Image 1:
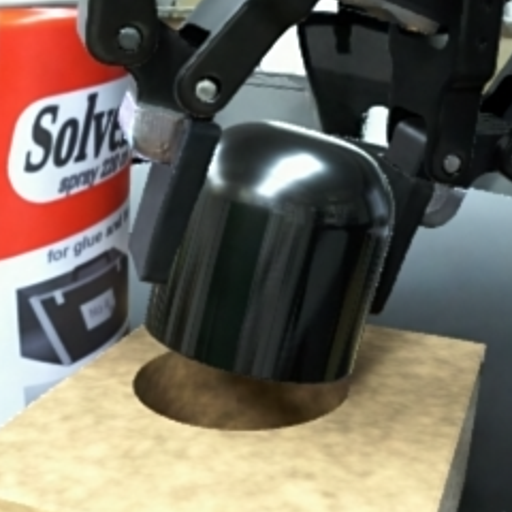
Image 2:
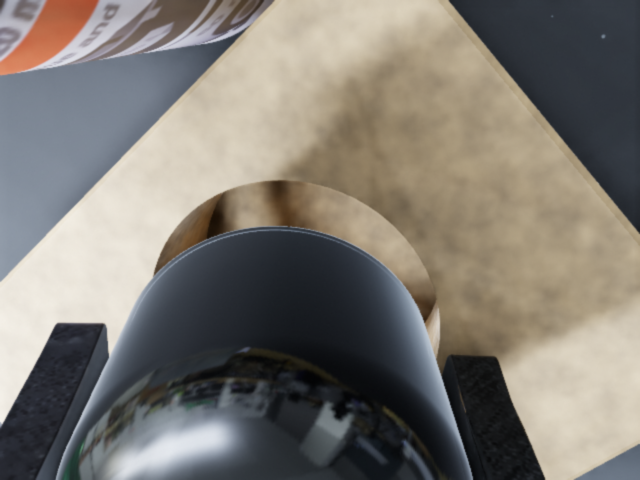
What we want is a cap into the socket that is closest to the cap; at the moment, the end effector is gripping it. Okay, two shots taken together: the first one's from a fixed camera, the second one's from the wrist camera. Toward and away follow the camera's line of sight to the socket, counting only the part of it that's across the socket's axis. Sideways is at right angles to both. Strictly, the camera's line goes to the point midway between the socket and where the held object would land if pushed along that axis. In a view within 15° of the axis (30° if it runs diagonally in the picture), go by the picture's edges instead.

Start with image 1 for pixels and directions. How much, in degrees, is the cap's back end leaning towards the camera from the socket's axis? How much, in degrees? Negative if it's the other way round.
-4
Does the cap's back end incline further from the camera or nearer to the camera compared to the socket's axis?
further
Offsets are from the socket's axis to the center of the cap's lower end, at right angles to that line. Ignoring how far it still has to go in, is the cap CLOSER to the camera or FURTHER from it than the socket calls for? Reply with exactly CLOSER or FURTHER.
CLOSER
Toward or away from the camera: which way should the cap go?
Away from the camera
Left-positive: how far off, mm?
-1.7 mm
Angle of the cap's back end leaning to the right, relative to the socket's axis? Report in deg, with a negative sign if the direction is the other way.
11
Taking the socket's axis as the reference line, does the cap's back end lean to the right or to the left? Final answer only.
right
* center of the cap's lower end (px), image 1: [249, 341]
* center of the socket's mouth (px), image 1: [241, 380]
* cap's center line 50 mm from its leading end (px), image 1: [304, 140]
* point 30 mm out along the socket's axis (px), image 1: [245, 264]
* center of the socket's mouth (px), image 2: [289, 324]
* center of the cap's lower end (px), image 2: [276, 370]
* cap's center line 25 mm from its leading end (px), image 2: [270, 468]
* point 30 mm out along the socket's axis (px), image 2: [243, 415]
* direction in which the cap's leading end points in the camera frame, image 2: [-0.02, -0.36, 0.93]
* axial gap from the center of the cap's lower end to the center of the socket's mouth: 11.5 mm
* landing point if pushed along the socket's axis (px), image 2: [291, 339]
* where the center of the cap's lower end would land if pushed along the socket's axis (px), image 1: [247, 385]
